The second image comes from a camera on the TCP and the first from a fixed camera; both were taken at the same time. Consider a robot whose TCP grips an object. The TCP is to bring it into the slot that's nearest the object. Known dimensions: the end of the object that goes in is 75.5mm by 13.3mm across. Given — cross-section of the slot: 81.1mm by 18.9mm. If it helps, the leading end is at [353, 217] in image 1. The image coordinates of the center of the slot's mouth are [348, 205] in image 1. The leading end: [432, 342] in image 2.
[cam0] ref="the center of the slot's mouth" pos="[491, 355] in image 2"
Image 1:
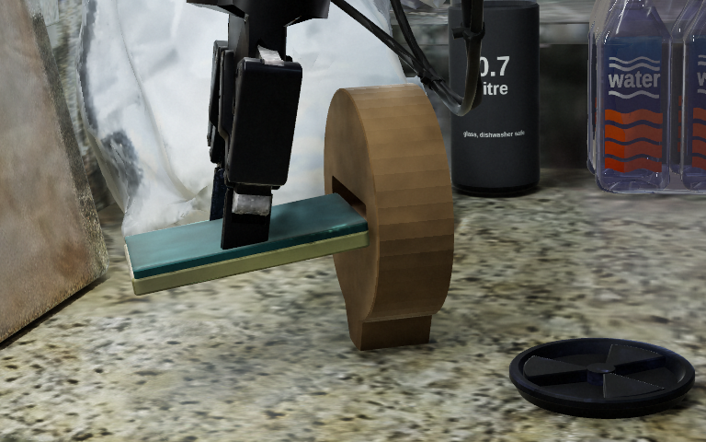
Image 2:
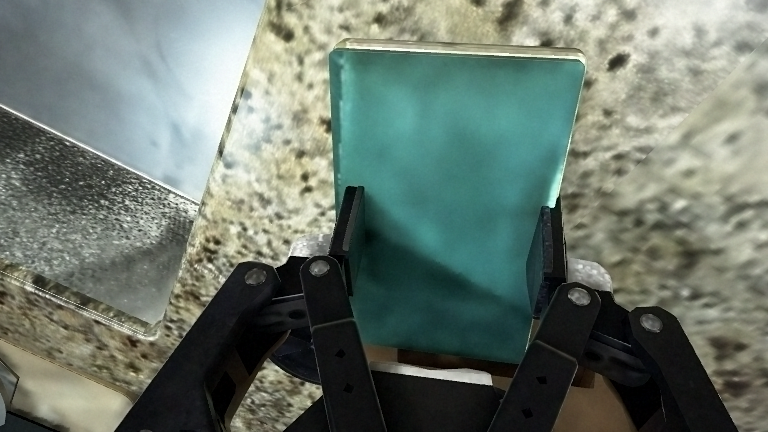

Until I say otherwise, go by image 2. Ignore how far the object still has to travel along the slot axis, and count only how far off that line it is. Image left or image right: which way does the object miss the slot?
Image left
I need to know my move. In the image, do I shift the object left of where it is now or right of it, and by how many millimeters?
Right of it, 24.6 mm
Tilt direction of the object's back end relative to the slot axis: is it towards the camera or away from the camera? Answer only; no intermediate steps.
Away
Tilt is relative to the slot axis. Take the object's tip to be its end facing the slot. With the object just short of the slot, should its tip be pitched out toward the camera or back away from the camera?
Back away from the camera
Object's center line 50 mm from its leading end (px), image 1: [260, 237]
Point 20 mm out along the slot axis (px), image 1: [312, 209]
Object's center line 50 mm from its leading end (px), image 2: [439, 241]
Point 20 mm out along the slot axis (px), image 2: [497, 323]
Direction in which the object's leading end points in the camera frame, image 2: [-0.01, 0.87, 0.50]
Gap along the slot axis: 3.0 mm
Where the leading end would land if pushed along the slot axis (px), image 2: [431, 346]
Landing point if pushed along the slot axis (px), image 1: [359, 217]
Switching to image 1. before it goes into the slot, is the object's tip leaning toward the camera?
yes
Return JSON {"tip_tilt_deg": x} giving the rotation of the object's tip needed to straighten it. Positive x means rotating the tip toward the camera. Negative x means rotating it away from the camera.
{"tip_tilt_deg": -2}
